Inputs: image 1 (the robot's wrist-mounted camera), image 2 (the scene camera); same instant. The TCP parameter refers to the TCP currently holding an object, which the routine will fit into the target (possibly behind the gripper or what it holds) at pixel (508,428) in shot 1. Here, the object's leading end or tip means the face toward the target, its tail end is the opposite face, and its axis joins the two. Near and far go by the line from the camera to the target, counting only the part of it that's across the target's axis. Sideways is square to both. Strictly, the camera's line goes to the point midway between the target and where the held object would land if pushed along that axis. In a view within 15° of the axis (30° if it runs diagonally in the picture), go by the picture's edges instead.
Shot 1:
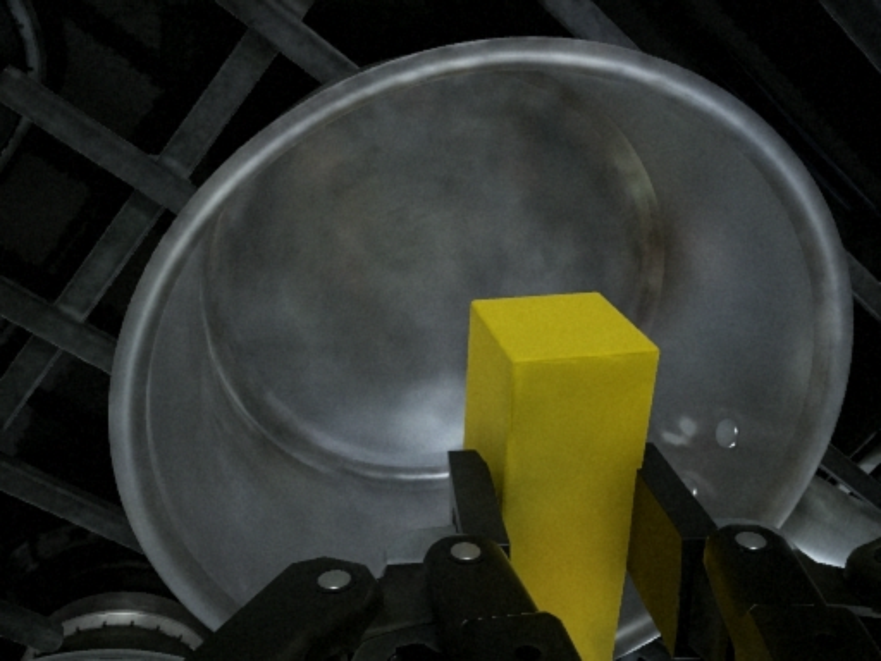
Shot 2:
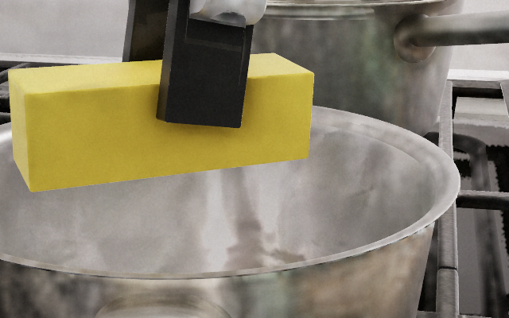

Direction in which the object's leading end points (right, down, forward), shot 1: [-0.24, -0.41, 0.88]
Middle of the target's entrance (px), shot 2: [191, 161]
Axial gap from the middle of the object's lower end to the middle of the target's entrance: 3 mm
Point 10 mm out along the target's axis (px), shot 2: [191, 128]
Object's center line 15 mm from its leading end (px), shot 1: [545, 515]
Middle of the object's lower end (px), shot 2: [164, 159]
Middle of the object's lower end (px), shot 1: [520, 472]
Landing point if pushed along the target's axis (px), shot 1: [517, 465]
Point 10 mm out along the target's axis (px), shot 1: [521, 456]

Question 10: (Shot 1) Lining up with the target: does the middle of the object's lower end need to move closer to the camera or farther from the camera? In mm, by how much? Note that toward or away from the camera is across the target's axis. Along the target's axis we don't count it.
9 mm closer

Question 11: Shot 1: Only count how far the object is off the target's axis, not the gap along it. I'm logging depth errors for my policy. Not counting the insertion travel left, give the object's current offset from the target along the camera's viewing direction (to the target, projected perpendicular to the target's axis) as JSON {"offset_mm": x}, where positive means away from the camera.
{"offset_mm": 9}

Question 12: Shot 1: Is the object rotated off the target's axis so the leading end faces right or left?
Left

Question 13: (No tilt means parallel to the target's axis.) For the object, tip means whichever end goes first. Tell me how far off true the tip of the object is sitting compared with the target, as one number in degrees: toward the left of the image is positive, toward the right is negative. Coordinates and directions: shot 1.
4°
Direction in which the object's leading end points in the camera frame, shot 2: [-0.04, 0.94, 0.35]
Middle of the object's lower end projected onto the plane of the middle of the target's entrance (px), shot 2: [164, 168]
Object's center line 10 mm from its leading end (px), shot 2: [164, 126]

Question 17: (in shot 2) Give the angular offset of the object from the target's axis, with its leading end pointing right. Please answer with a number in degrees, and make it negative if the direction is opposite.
-2

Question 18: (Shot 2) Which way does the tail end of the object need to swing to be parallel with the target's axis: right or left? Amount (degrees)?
2° left
